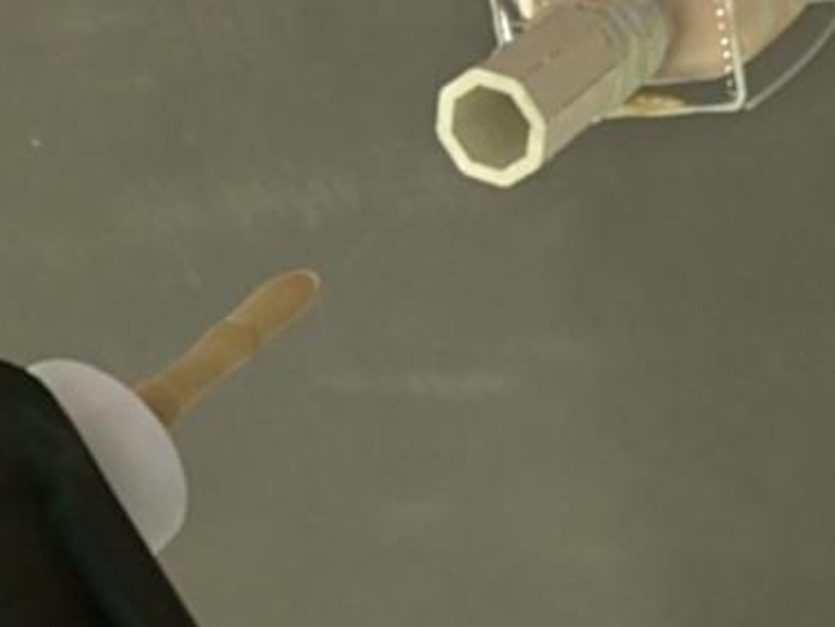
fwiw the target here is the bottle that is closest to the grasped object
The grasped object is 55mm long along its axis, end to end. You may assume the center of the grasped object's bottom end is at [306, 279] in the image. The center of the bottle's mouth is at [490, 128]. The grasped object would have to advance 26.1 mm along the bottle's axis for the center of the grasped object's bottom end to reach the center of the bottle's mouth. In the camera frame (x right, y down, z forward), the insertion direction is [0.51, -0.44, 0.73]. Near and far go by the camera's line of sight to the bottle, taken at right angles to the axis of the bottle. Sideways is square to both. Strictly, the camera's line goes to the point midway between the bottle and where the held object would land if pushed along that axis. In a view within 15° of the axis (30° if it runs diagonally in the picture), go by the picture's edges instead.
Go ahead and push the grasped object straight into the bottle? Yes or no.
No. Move the grasped object 0.005 m toward the viewer. Then push it straight in.

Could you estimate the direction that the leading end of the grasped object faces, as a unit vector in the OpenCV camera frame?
[0.50, -0.46, 0.74]

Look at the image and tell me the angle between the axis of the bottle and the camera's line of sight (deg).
35°

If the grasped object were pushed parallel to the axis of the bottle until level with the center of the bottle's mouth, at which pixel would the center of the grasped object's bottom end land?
[460, 156]

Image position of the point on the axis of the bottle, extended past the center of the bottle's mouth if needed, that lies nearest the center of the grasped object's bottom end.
[336, 250]
